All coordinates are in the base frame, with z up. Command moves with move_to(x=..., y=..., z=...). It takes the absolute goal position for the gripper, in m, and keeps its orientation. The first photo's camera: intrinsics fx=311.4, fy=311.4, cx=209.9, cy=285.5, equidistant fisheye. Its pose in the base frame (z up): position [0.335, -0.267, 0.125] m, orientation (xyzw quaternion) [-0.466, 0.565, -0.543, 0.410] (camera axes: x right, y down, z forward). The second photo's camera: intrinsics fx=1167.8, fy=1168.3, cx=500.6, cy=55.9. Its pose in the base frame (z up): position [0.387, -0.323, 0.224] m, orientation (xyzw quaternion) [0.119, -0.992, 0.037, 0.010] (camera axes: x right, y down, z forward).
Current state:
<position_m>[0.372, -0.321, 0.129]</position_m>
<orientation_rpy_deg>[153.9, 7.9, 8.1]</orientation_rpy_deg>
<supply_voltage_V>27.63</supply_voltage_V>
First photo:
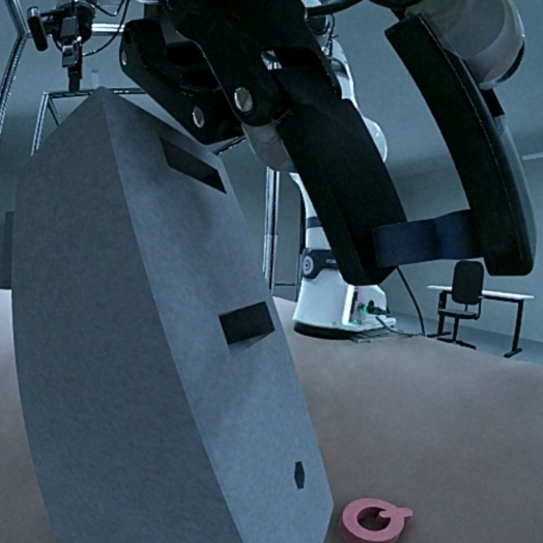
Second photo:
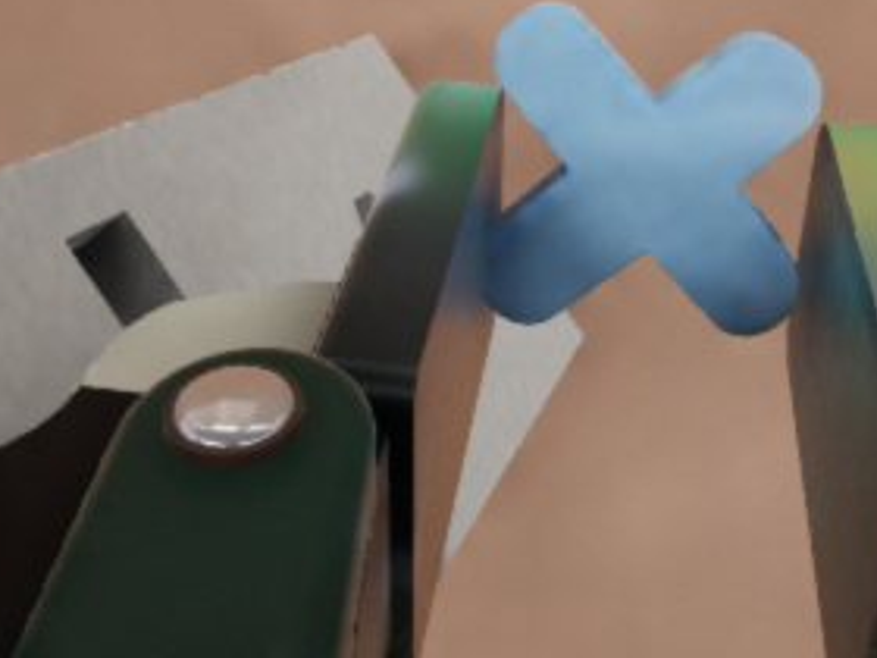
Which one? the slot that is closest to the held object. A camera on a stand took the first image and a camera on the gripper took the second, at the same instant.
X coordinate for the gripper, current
0.372 m
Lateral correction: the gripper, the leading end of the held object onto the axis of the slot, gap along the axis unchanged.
move_to(x=0.377, y=-0.329, z=0.123)
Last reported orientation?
[153.9, 7.9, 8.1]
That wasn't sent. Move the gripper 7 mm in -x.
move_to(x=0.365, y=-0.321, z=0.129)
